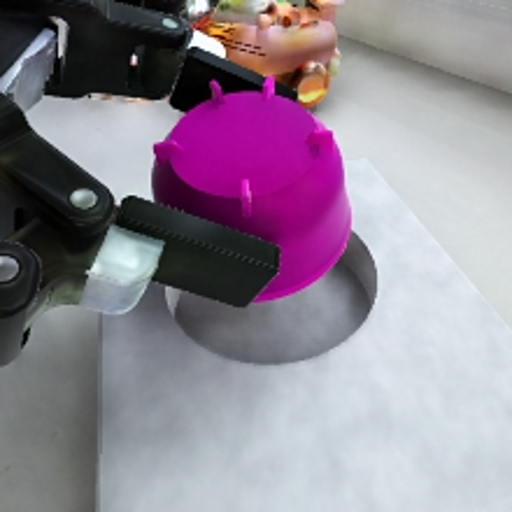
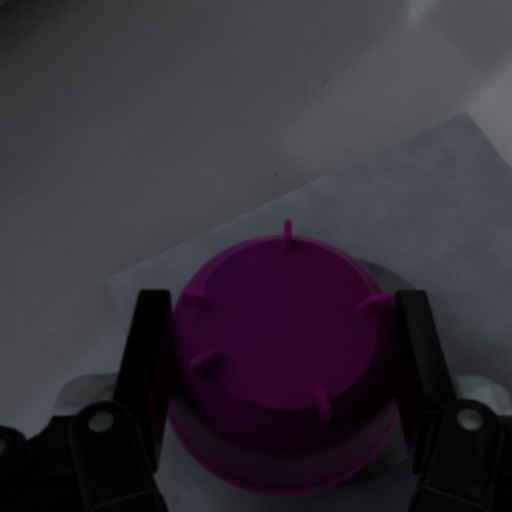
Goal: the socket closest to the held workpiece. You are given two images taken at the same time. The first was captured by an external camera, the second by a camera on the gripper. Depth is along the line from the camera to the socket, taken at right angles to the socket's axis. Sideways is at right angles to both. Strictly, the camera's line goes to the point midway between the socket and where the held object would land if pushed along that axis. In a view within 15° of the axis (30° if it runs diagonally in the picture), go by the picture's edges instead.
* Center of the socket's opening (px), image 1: [271, 269]
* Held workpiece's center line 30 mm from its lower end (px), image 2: [286, 321]
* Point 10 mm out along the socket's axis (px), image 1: [270, 245]

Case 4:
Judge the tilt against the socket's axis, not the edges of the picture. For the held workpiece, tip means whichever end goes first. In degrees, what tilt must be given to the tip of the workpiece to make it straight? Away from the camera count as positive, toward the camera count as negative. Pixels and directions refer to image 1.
-12.3°

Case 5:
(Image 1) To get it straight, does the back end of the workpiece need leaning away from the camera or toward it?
Away from the camera
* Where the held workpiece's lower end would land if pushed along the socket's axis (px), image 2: [290, 388]

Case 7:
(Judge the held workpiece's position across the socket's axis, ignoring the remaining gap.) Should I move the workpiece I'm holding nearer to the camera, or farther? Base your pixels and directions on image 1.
I should move it nearer.
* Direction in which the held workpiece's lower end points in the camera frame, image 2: [-0.03, 0.54, 0.84]
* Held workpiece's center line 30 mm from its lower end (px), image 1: [244, 143]
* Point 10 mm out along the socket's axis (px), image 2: [320, 349]
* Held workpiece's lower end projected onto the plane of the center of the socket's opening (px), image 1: [255, 246]
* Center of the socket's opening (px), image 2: [326, 362]

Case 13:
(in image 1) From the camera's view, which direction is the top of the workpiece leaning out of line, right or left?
Left

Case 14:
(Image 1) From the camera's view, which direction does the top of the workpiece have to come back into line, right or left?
Right
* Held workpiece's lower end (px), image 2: [281, 371]
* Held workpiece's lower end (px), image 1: [253, 213]

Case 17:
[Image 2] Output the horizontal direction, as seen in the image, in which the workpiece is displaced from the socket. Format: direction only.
left
